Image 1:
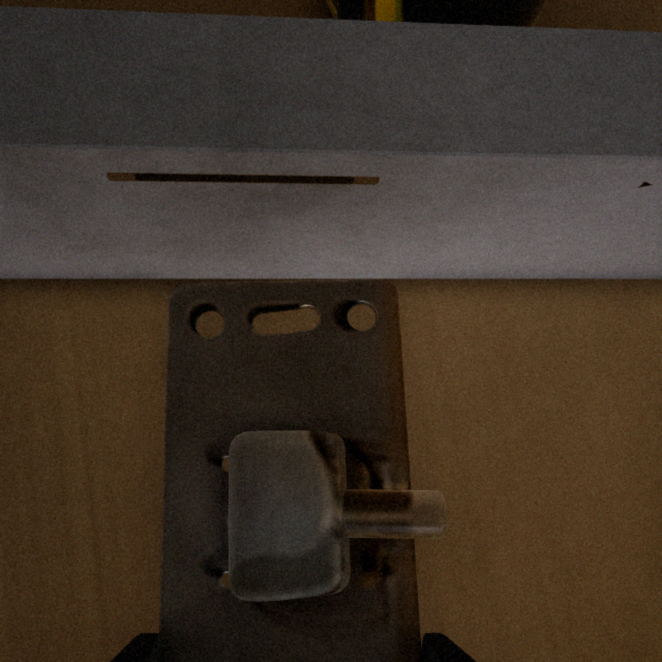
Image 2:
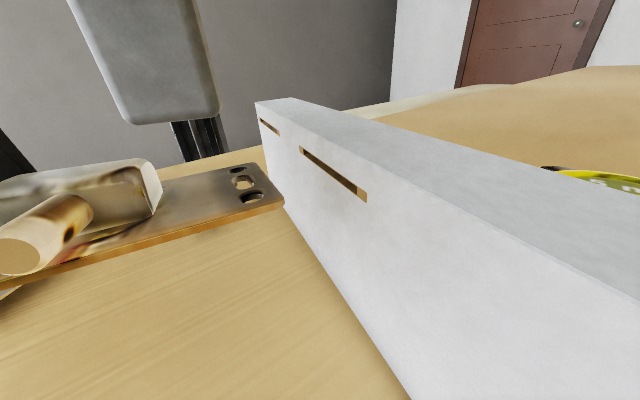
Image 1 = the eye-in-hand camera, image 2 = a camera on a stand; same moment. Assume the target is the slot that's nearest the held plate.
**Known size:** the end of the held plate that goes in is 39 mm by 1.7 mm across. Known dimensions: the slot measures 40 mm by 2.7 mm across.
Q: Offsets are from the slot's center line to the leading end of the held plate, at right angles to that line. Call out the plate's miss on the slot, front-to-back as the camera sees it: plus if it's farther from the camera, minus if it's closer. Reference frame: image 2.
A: -7.2 mm
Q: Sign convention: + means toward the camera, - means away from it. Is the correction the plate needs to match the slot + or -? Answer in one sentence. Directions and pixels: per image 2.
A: The correction is -.
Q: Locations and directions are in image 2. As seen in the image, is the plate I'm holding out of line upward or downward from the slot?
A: upward
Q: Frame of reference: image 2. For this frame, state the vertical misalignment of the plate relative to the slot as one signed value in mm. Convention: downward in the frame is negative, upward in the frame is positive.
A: +1.0 mm
